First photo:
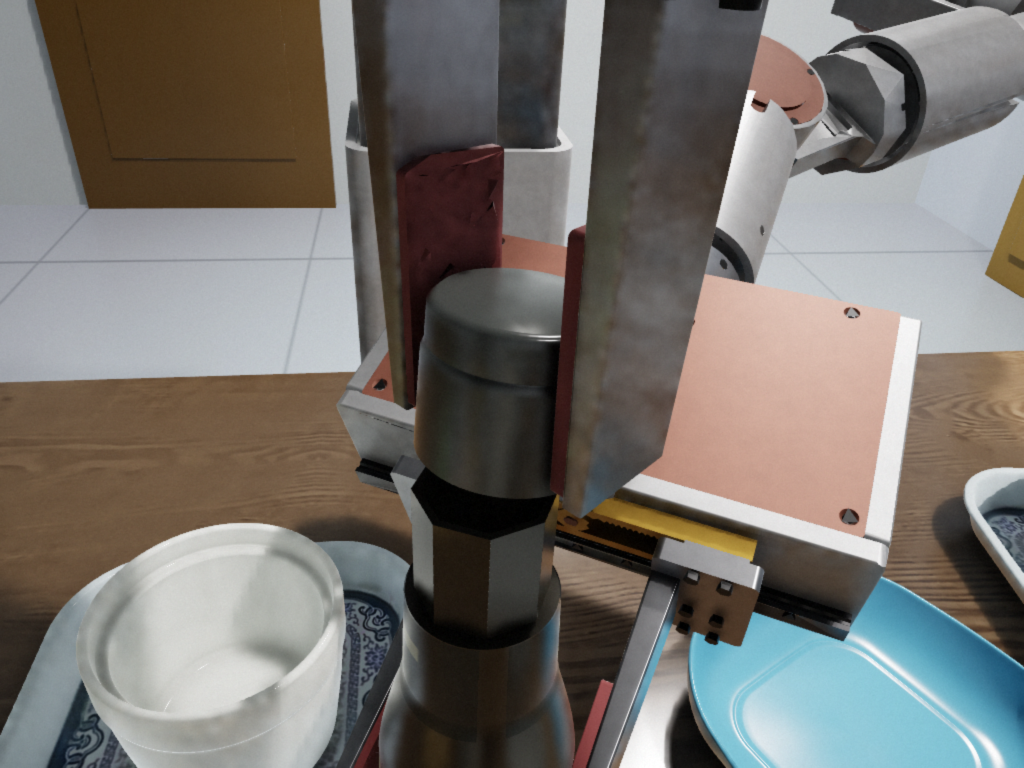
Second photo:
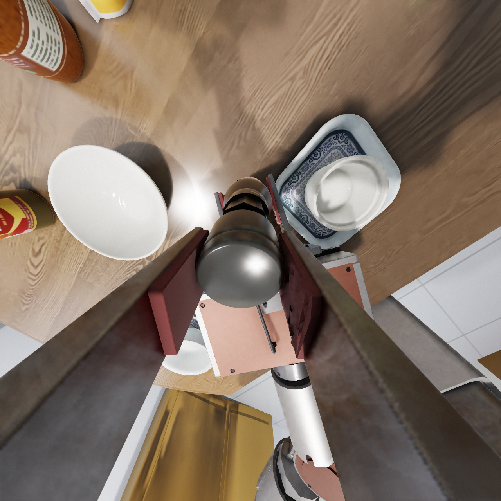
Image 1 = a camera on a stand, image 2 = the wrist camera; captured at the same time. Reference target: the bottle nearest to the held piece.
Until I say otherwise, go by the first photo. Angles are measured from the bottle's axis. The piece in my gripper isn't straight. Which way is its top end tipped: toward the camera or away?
Away from the camera.
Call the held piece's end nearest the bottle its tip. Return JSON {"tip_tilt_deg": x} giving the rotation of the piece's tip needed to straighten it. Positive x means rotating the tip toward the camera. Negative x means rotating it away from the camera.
{"tip_tilt_deg": -5}
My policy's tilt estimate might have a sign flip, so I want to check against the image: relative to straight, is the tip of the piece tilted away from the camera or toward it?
The tip is tilted toward the camera.
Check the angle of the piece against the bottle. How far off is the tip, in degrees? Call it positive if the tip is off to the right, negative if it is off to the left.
-4°
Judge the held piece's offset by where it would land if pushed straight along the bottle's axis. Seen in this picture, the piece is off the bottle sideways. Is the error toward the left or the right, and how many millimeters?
Toward the right, 3 mm
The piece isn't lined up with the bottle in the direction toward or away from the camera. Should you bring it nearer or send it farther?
Nearer
